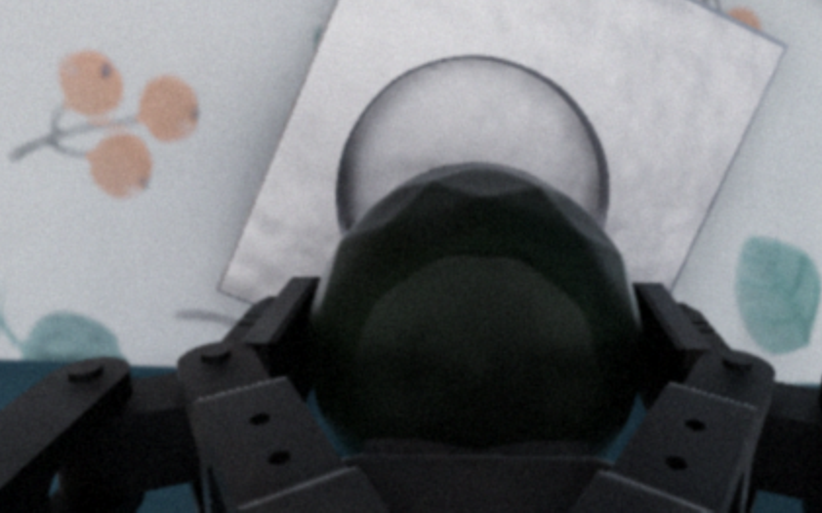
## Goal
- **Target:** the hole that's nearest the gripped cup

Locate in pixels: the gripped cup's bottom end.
[476, 298]

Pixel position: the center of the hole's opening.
[474, 195]

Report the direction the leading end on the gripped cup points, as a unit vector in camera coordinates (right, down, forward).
[-0.01, -0.05, 1.00]

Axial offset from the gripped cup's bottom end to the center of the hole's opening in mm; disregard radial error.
Can't tell exactly from nearly end-on: roughly 0 to 18 mm. A side view would help.

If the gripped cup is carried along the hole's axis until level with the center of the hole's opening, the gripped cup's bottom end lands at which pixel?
[474, 292]

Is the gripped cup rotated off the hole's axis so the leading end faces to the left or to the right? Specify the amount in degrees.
right, 4.4°

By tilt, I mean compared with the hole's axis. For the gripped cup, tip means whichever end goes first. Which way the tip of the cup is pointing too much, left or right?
It points too much to the right.

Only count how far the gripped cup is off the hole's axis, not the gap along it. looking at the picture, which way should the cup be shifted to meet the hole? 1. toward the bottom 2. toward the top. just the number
2

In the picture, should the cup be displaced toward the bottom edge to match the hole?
No

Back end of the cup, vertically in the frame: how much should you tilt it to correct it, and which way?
4.6°, down

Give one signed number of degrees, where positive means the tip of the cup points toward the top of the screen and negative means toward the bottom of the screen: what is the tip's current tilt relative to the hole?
-4.6
